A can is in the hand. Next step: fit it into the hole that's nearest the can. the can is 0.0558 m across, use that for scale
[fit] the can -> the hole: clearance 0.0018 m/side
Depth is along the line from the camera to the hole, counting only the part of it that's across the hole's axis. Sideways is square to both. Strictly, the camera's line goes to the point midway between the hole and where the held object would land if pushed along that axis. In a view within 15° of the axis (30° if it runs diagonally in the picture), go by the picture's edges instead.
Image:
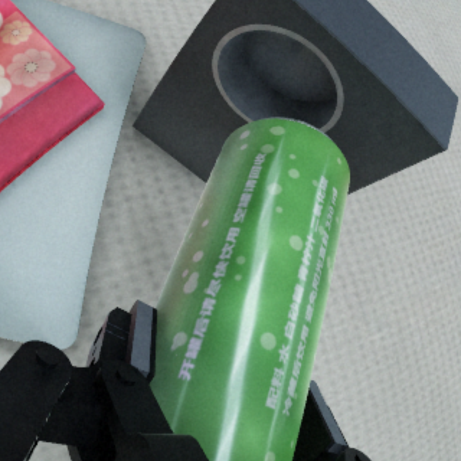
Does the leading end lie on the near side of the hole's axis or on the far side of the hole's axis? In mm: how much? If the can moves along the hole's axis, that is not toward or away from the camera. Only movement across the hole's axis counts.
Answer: Far side, 7 mm
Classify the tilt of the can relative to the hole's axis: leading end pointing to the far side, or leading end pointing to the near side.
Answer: Far side
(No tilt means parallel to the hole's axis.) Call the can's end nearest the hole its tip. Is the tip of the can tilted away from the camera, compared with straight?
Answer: Yes
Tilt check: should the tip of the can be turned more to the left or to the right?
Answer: right
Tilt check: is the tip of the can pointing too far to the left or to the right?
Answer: left
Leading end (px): (288, 159)
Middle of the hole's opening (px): (275, 85)
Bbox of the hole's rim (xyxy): [217, 30, 336, 134]
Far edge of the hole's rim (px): (255, 122)
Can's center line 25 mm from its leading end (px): (274, 202)
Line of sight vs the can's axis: 47°
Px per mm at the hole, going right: 2.2
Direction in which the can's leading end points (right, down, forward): [0.23, -0.81, 0.54]
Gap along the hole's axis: 28 mm
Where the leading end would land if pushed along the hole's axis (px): (310, 119)
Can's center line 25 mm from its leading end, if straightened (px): (264, 201)
